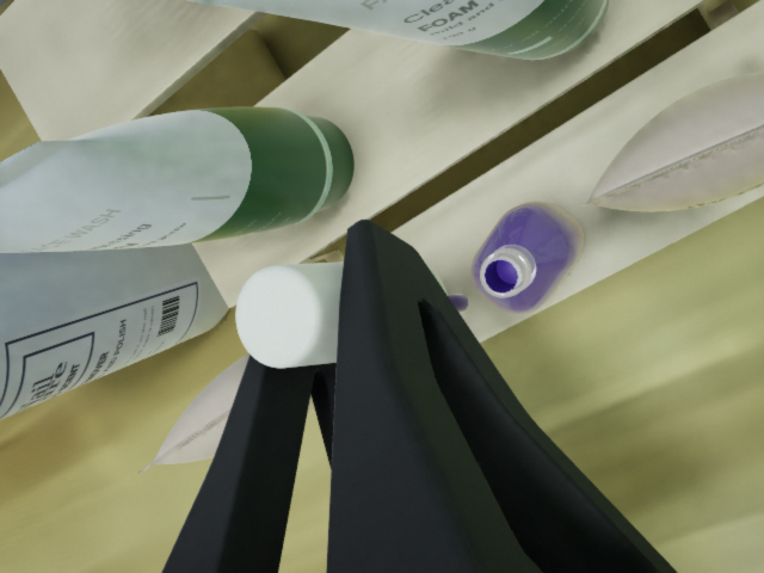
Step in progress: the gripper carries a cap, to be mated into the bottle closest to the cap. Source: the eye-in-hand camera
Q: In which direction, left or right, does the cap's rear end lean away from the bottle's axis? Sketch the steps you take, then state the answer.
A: Leading end at (462, 302)
50 mm back along its center line: (343, 311)
If it were straight, that would be at (366, 372)
The difference has a component of 25.6 px left
At about 5.87 px/mm, that's 25.6 / 5.87 = 4.4 mm
Its rear end leans asin(4.4 / 50) = 5° that way, so its leading end points right
So: Left
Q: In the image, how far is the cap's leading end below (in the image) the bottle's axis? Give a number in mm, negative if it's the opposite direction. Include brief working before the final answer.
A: Leading end at (462, 302), bottle at (500, 276)
Gap along the axis ≈ 46.5 mm
Pushed straight in, it lands at (513, 265)
Its miss has a component of 12.5 px up in the image
Scale that way ≈ 3.66 px/mm
Offset = 12.5 / 3.66 = 3.4 mm
So: -3.4
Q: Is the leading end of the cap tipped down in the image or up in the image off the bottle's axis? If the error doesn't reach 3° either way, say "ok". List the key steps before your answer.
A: Leading end at (462, 302)
50 mm back along its center line: (343, 311)
If it were straight, that would be at (366, 372)
The difference has a component of 56.1 px up in the image
At about 6.17 px/mm, that's 56.1 / 6.17 = 9.1 mm
Its rear end leans asin(9.1 / 50) = 10° that way, so its leading end points down in the image
So: Down
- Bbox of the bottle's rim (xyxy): [484, 260, 517, 292]
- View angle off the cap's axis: 22°
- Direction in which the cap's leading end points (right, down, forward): [0.46, -0.01, 0.89]
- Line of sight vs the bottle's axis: 18°
